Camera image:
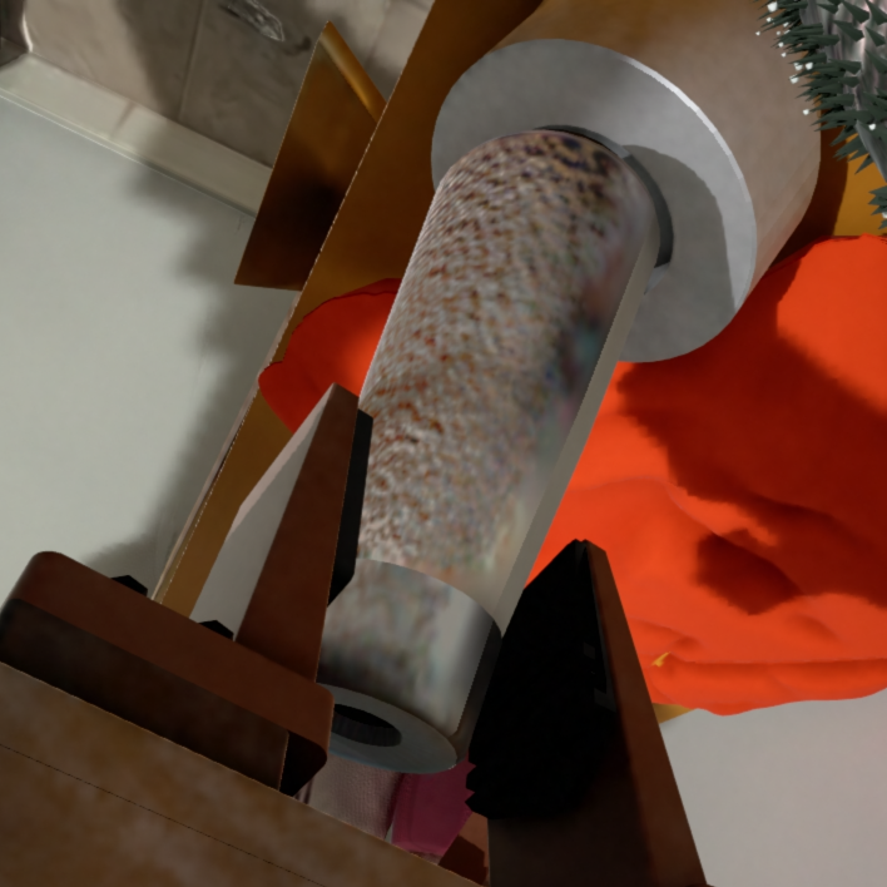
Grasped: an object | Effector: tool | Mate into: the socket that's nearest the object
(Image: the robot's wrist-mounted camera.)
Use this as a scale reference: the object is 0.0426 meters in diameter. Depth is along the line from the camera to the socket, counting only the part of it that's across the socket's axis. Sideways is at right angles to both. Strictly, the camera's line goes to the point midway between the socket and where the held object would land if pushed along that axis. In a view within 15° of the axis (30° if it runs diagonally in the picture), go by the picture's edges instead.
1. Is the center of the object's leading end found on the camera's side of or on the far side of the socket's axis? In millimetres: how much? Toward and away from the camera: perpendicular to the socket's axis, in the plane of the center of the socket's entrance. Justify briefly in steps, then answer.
Leading end at (556, 199), socket at (578, 220)
Gap along the axis ≈ 32.1 mm
Pushed straight in, it lands at (633, 117)
Its miss has a component of 111.5 px towards the camera
Scale that way ≈ 3.62 px/mm
Offset = 111.5 / 3.62 = 30.8 mm
So: Camera's side, 30.8 mm

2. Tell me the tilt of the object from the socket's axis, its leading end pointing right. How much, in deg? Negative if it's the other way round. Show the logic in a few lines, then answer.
Leading end at (556, 199)
50 mm back along its center line: (485, 389)
If it were straight, that would be at (407, 358)
The difference has a component of 78.5 px right
At about 6.03 px/mm, that's 78.5 / 6.03 = 13.0 mm
Its tail end leans asin(13.0 / 50) = 15° that way, so its leading end points left
So: -15

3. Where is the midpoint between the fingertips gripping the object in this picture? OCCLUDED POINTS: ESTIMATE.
(424, 533)

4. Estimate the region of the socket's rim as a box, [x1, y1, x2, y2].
[492, 124, 673, 304]

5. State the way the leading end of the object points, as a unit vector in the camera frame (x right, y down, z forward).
[0.32, -0.78, 0.54]

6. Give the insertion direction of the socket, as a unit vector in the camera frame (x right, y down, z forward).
[0.57, -0.67, 0.47]
